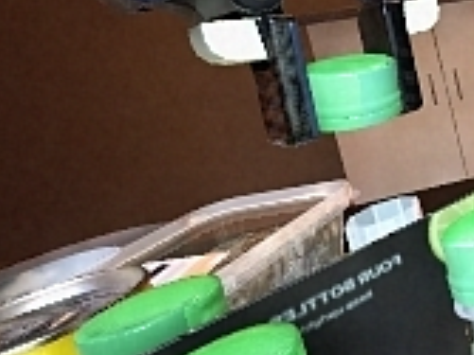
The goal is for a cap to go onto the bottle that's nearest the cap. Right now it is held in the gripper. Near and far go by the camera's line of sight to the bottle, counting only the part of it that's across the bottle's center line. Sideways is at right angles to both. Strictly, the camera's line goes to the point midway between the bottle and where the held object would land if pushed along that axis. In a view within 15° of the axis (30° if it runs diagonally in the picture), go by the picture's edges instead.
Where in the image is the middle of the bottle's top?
(382, 211)

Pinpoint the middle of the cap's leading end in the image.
(354, 116)

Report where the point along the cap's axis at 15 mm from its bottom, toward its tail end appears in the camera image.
(349, 70)

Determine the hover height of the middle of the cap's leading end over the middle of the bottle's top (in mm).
32.6 mm

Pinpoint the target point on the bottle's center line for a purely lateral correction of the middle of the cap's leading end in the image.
(358, 116)

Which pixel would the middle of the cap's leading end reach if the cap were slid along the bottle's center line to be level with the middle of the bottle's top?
(379, 211)

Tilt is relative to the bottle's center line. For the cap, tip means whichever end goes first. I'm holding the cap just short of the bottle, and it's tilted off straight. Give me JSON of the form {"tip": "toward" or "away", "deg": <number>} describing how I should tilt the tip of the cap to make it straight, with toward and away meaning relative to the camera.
{"tip": "toward", "deg": 8}

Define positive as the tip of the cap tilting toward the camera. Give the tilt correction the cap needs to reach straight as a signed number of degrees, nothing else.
8

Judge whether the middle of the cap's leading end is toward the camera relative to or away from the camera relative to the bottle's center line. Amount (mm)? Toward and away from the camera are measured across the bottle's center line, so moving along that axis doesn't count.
Can't tell exactly from this view: probably between 6.0 mm toward and 7.0 mm away. I'd look again from closer, or from another side.

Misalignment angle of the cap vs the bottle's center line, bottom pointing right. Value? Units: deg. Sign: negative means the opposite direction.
-6

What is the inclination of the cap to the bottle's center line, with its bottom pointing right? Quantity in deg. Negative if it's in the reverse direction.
-6
